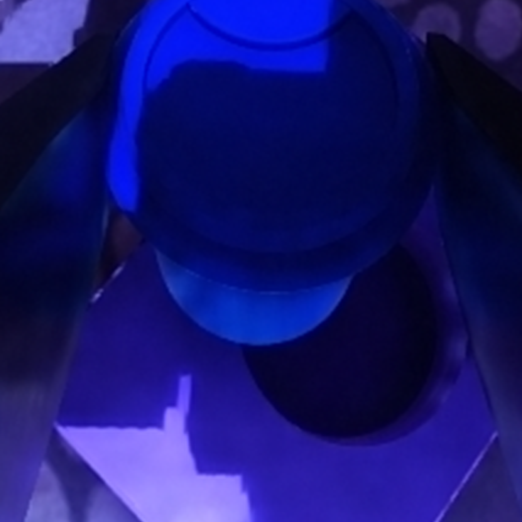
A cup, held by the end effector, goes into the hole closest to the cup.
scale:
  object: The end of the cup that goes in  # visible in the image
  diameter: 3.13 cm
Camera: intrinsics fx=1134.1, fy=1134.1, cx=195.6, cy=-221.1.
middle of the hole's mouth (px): (351, 312)
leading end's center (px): (255, 242)
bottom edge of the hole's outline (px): (359, 446)
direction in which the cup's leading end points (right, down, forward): [0.00, 0.68, 0.73]
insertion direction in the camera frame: [0.02, 0.47, 0.88]
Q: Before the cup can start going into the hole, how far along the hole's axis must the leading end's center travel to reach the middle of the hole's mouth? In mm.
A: Can't tell exactly from nearly end-on: roughly 0 to 14 mm. A look from the side would help.
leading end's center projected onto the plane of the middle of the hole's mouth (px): (253, 250)
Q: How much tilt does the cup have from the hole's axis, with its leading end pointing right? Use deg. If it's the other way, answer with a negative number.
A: -1
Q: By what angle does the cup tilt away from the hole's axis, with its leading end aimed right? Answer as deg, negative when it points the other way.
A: -1
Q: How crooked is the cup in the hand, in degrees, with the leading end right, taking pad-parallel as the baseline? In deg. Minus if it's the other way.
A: -2
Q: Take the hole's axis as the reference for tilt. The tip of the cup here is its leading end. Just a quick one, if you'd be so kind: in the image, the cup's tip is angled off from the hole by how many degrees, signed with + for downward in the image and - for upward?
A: +15°
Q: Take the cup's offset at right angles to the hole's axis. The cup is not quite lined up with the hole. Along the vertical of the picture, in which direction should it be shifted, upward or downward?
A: Downward
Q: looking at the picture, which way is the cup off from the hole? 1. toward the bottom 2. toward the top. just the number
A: 2
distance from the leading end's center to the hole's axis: 16 mm
